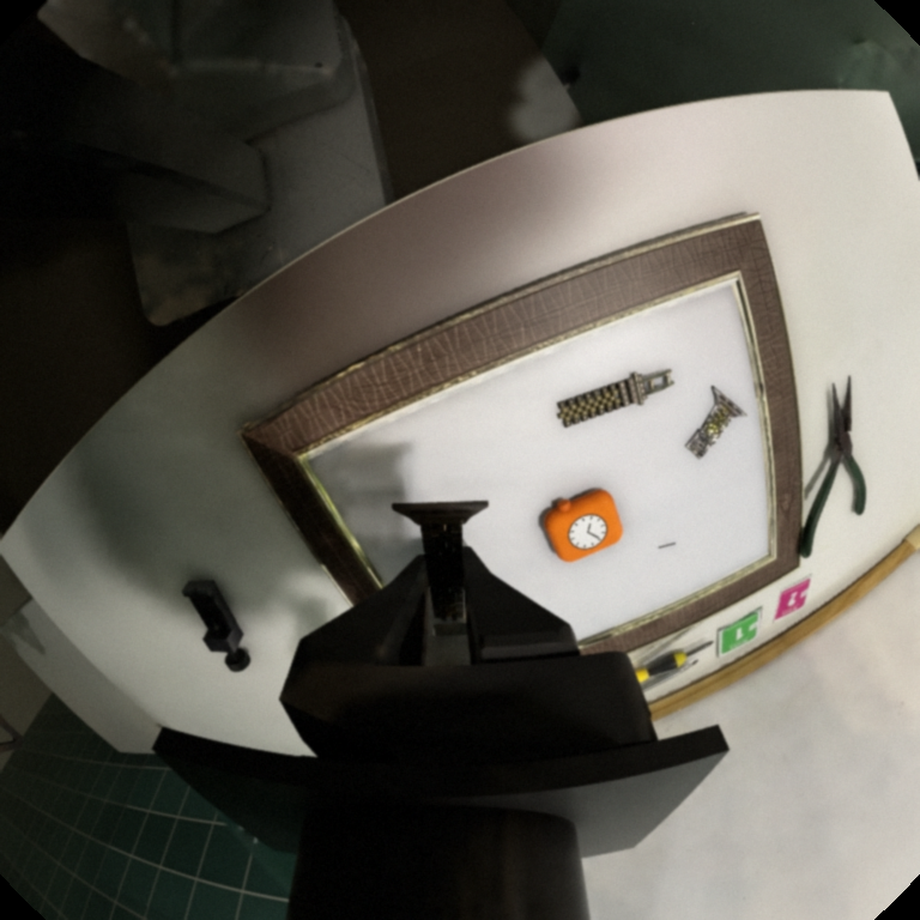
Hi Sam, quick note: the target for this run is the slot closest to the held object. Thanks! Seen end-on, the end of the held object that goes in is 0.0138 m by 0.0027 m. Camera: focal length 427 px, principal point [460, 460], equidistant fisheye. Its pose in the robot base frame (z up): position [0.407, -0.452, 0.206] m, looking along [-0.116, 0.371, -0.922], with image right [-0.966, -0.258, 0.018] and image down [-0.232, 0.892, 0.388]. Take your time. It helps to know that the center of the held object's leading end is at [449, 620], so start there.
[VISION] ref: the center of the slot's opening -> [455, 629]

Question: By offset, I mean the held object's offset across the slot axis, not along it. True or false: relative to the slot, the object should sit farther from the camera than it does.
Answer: False
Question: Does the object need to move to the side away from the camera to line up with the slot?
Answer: No
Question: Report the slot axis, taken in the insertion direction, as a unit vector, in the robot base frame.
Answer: [-0.33, 0.94, 0.00]
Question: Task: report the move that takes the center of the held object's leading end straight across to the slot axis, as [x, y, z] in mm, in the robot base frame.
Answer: [-1.9, -0.7, 2.5]
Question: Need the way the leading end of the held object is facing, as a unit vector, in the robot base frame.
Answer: [-0.31, 0.95, 0.00]
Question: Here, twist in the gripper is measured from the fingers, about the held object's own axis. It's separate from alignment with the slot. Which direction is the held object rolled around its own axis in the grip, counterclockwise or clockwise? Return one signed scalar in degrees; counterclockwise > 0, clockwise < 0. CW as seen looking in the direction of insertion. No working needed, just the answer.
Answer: -2
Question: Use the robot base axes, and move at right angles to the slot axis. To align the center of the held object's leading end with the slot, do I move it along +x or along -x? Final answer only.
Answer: -x
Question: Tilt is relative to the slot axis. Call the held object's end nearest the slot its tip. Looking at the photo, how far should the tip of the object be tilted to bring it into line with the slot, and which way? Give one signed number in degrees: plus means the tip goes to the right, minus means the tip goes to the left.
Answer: 2°
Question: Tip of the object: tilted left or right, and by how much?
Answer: Left by 2°
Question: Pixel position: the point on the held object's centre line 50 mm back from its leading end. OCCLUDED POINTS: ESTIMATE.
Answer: [440, 515]
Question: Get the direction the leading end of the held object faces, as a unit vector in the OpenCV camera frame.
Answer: [0.05, 0.92, 0.39]
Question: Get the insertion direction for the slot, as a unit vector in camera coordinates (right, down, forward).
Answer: [0.08, 0.92, 0.39]
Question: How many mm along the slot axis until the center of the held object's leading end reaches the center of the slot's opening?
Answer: 3 mm
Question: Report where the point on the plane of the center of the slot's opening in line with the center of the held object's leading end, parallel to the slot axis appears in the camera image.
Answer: [450, 625]
